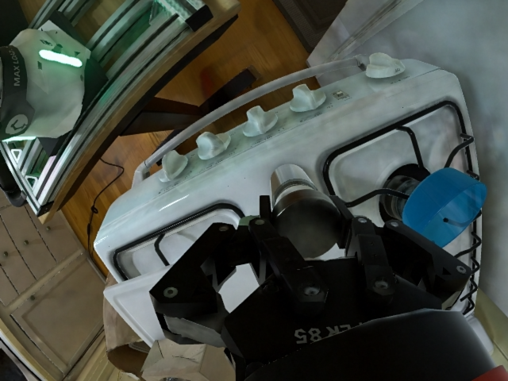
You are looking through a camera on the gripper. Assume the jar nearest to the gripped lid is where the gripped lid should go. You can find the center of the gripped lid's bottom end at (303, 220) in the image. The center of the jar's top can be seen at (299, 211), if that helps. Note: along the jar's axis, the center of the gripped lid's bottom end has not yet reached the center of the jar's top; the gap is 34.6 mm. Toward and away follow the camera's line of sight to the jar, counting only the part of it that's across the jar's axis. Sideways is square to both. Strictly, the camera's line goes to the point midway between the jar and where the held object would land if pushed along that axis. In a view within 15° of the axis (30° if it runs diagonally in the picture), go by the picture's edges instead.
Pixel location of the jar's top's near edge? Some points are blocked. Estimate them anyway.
(291, 188)
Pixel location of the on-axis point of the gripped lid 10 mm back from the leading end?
(306, 228)
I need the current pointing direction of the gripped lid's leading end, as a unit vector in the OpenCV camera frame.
[-0.01, -0.38, 0.92]
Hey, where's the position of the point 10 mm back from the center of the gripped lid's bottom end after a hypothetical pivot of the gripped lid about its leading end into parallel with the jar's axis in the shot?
(305, 226)
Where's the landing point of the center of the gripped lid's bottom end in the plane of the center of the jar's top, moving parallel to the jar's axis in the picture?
(297, 202)
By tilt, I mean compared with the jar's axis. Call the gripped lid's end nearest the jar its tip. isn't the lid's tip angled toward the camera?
yes
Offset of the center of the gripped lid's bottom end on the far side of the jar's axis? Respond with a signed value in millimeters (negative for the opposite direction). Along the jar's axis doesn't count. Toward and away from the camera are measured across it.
-7.7
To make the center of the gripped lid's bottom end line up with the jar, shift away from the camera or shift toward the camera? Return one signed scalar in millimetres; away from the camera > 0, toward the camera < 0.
7.7
